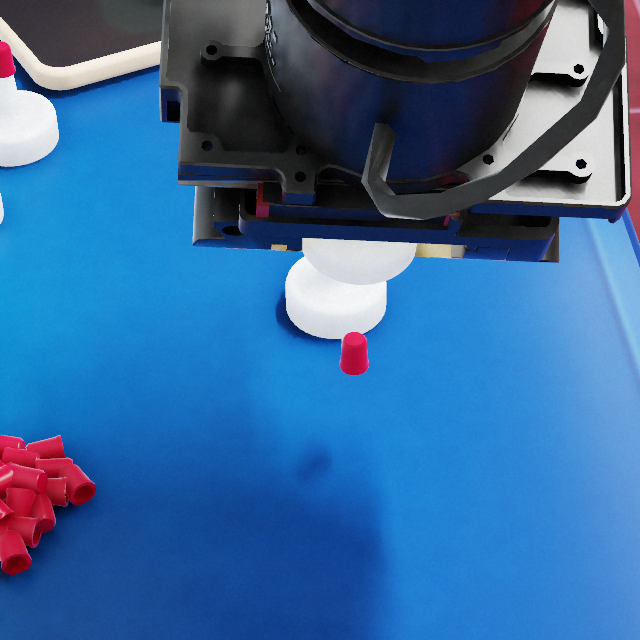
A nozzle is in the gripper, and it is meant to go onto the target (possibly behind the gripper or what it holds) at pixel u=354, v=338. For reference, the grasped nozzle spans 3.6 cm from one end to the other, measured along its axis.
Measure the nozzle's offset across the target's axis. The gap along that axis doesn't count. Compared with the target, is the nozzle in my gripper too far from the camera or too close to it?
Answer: It's too close to the camera.
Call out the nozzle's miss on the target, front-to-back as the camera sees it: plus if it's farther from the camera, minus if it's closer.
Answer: -2.0 mm
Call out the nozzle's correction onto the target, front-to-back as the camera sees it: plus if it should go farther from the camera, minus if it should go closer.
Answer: +2.0 mm
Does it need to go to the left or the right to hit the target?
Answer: left
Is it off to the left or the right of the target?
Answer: right
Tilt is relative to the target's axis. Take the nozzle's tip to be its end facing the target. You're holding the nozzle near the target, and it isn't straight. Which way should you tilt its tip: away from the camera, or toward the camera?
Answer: toward
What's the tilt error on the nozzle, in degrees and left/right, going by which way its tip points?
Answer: 5° left
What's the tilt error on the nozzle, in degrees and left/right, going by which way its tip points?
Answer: 5° left
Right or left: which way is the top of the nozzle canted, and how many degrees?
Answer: Right, 5 degrees
